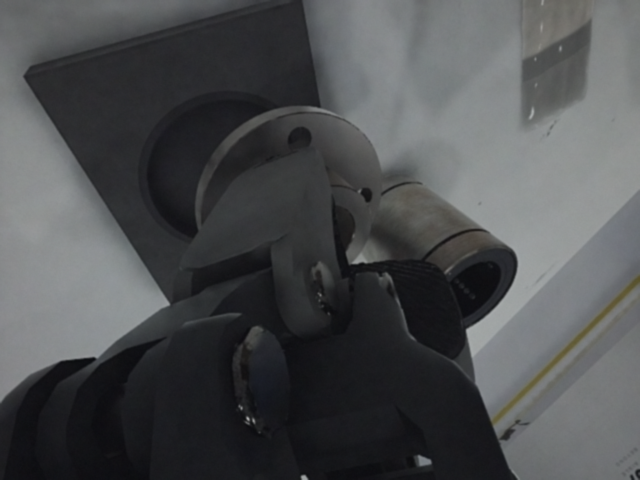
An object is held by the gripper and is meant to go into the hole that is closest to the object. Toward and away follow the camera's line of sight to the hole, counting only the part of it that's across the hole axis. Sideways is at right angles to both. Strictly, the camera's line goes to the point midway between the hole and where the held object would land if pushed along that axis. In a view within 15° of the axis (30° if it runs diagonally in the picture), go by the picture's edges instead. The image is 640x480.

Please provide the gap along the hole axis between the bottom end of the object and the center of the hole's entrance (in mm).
46.1 mm
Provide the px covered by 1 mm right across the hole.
2.5
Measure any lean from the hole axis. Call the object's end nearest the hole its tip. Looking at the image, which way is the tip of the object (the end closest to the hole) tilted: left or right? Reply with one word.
left
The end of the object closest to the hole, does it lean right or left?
It leans left.
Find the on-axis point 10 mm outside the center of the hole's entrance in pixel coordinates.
(237, 189)
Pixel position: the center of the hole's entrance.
(231, 178)
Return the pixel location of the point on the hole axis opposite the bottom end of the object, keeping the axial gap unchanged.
(264, 241)
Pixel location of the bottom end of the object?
(291, 201)
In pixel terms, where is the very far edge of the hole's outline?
(265, 230)
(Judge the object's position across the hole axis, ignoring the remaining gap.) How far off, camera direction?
7.6 mm too close to the camera.
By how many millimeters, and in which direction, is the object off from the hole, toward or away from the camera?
7.6 mm toward the camera
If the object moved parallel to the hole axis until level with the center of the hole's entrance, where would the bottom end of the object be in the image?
(251, 145)
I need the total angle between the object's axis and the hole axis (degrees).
3°
